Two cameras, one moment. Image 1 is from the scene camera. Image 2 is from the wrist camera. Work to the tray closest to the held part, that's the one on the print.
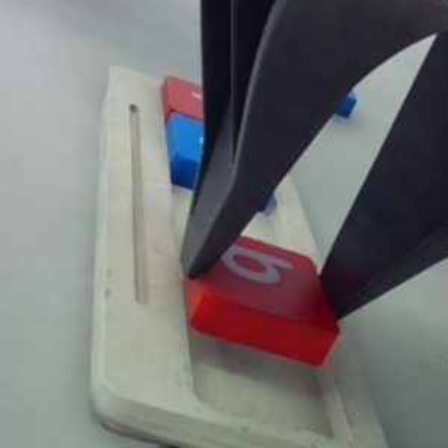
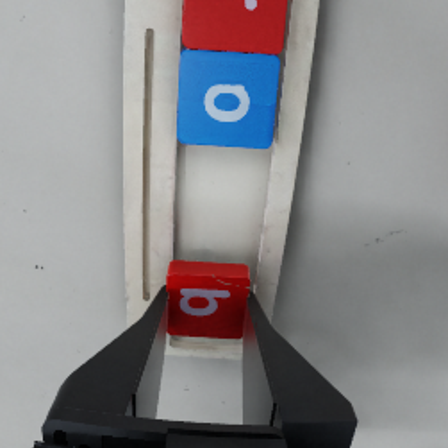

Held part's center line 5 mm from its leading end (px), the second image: [206, 301]
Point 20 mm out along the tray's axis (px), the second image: [214, 289]
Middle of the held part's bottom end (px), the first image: [247, 307]
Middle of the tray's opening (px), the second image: [215, 256]
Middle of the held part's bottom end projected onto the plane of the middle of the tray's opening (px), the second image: [207, 290]
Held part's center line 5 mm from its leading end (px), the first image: [256, 289]
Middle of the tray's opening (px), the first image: [244, 275]
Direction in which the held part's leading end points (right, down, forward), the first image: [-0.39, 0.84, 0.37]
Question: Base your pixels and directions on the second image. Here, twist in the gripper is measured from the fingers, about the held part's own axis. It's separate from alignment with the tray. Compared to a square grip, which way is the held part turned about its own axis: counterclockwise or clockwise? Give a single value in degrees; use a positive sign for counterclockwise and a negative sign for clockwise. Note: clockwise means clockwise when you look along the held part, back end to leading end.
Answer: 0.8
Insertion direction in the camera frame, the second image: [0.02, -0.43, 0.90]
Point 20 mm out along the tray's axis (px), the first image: [278, 208]
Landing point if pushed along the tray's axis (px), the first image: [244, 314]
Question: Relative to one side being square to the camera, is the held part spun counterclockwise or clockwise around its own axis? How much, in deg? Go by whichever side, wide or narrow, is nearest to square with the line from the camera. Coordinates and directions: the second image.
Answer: Clockwise, 0.9°
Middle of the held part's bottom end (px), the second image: [207, 294]
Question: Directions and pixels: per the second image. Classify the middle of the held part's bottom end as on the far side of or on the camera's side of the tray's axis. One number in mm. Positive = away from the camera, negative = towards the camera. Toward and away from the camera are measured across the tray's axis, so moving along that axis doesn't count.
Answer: 16.9
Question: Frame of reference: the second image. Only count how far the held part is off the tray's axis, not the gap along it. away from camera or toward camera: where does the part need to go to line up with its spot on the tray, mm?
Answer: toward camera, 16.9 mm
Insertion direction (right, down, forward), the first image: [-0.38, 0.84, 0.38]
